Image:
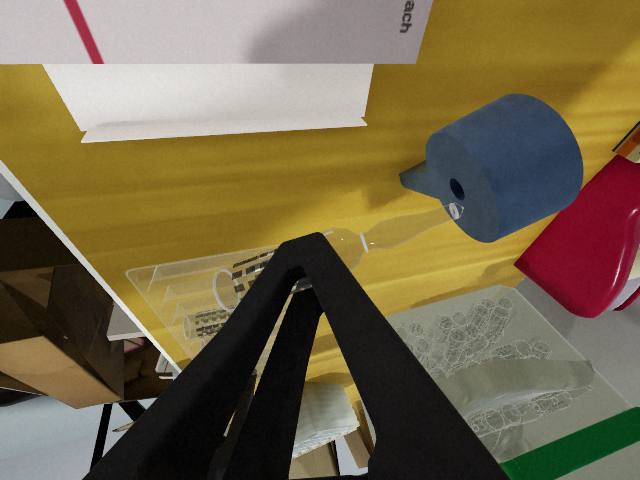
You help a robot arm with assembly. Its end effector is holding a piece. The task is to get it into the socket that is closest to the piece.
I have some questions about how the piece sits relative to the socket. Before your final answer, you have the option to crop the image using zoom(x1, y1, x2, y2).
zoom(380, 120, 550, 290)
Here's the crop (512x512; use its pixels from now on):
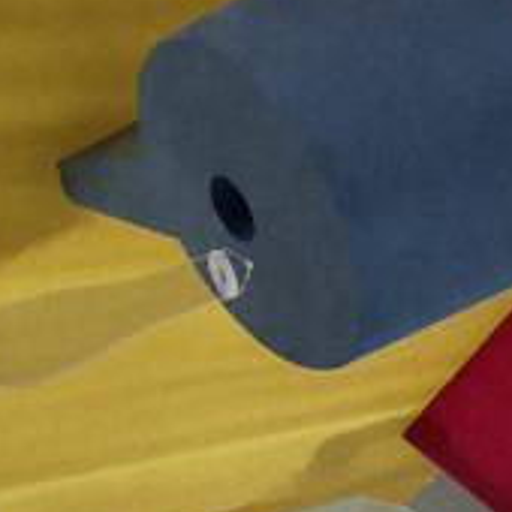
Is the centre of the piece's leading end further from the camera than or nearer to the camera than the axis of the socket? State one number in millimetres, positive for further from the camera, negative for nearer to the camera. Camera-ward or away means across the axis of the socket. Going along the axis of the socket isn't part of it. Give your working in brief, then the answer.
Leading end at (252,263), socket at (231,209)
Gap along the axis ≈ 3.4 mm
Pushed straight in, it lands at (284,248)
Its miss has a component of 27.1 px nearer to the camera
Scale that way ≈ 4.11 px/mm
Offset = 27.1 / 4.11 = 6.6 mm
Final answer: -6.6
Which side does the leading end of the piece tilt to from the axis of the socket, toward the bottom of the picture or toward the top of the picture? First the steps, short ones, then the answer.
Leading end at (252,263)
20 mm back along its center line: (60,331)
If it were straight, that would be at (71,352)
The difference has a component of 23.5 px toward the top of the picture
At about 9.57 px/mm, that's 23.5 / 9.57 = 2.5 mm
Its back end leans asin(2.5 / 20) = 7° that way, so its leading end points toward the bottom of the picture
Final answer: Down
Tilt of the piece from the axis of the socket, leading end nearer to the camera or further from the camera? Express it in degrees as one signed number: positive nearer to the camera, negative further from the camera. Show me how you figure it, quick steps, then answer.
If it were straight, the piece would be seen about 69° from end-on
It's seen about 72° from end-on
Its back end leans 72 - 69 = 3° further from the camera, so its leading end points nearer to the camera
Final answer: 3
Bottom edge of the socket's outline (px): (250,242)
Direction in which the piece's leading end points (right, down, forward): [0.93, -0.33, -0.18]
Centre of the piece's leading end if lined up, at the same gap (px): (202,223)
